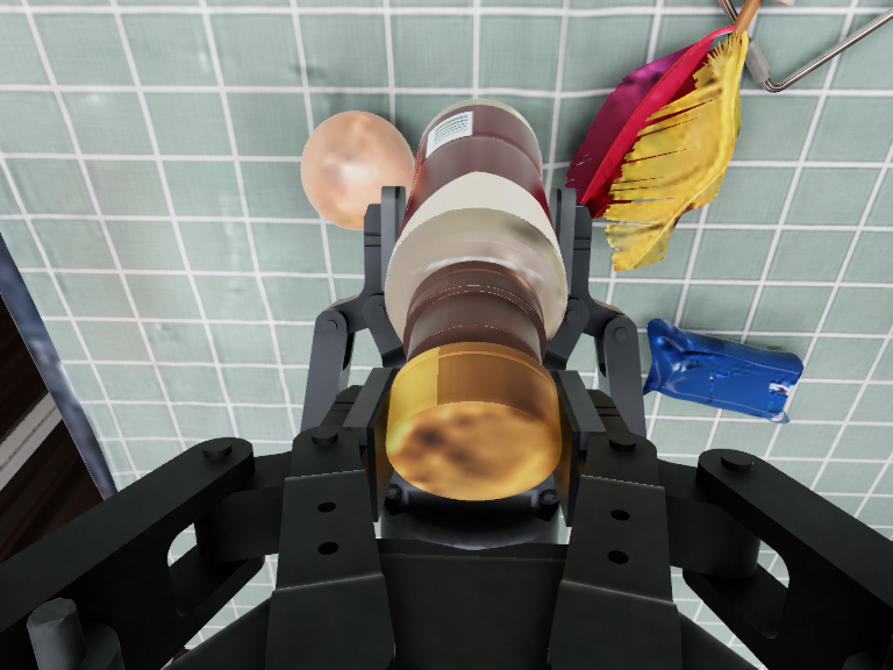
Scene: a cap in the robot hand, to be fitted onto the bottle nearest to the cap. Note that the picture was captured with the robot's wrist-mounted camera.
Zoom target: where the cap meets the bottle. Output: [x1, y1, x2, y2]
[400, 230, 650, 480]
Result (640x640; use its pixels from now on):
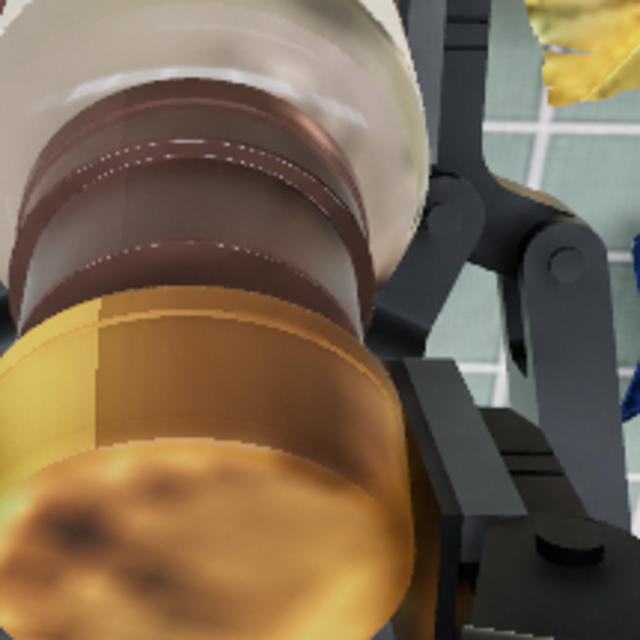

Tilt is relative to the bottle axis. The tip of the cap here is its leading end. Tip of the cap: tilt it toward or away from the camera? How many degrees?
Away, 10°
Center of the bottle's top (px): (188, 389)
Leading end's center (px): (188, 433)
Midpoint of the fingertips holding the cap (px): (188, 465)
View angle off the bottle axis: 39°
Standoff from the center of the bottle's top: 6.1 mm
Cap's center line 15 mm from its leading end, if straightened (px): (187, 548)
